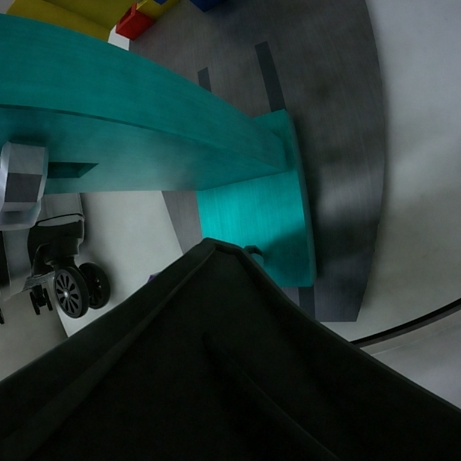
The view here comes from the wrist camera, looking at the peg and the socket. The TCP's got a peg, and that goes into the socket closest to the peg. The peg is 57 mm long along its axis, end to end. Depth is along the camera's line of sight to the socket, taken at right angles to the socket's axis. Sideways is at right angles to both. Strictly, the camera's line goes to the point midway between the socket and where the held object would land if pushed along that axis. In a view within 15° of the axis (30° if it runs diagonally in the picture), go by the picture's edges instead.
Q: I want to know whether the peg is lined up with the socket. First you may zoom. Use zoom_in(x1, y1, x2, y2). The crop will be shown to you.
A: zoom_in(210, 220, 310, 320)
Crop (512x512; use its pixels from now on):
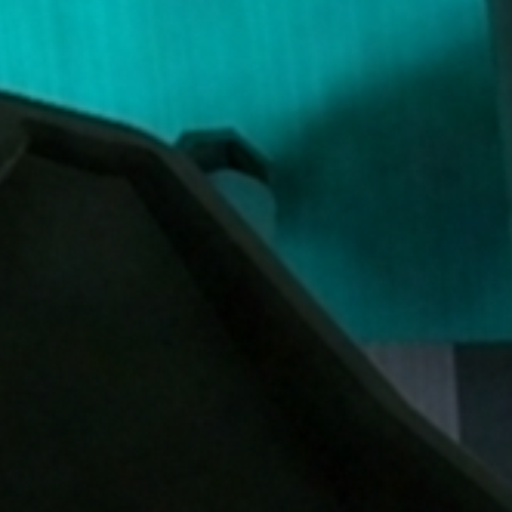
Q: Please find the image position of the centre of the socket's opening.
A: (215, 193)
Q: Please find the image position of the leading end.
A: (248, 206)
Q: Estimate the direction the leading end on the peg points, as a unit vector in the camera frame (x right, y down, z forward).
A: [0.49, -0.11, 0.86]
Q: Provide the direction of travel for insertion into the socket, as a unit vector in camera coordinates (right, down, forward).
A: [0.50, -0.13, 0.86]
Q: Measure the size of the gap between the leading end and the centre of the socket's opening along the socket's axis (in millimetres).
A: 1
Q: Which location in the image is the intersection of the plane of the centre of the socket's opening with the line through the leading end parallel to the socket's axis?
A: (251, 204)
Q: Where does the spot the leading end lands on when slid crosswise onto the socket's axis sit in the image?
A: (212, 195)
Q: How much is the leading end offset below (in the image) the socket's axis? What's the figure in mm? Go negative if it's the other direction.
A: +2
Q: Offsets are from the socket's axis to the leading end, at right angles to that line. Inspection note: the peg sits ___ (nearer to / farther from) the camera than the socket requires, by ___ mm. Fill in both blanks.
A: Nearer to, 3 mm
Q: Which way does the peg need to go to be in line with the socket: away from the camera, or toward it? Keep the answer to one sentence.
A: It needs to go away from the camera.
